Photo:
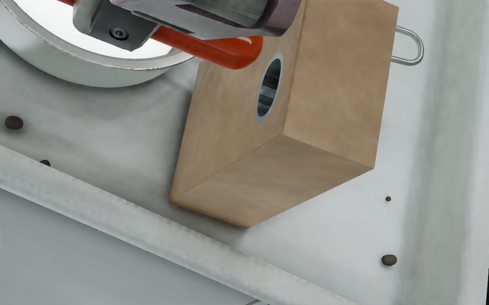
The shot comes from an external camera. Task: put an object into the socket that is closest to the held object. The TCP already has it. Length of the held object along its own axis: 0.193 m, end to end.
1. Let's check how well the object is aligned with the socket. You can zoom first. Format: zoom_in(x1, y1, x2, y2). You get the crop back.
zoom_in(190, 0, 360, 170)
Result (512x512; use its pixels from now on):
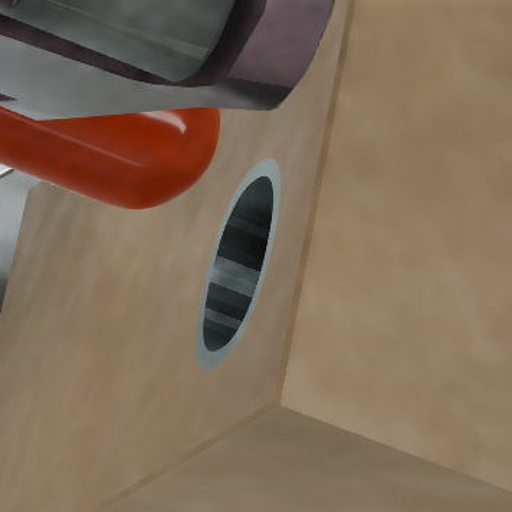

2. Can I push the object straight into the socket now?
No. Shift the object 9.6 mm down in the image and 5.8 mm away from the camera. Then push it straight in.

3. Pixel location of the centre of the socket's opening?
(238, 263)

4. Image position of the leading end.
(211, 148)

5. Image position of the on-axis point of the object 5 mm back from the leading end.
(166, 131)

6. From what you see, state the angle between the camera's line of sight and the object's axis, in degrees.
71 deg

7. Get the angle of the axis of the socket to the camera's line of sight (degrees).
70 deg

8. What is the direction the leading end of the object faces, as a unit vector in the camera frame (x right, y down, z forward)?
[0.89, 0.31, 0.34]

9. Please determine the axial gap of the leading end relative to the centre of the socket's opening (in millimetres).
9.1 mm

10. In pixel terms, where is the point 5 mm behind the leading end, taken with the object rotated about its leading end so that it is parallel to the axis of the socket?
(166, 131)

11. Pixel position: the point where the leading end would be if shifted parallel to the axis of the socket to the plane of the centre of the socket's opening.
(292, 180)
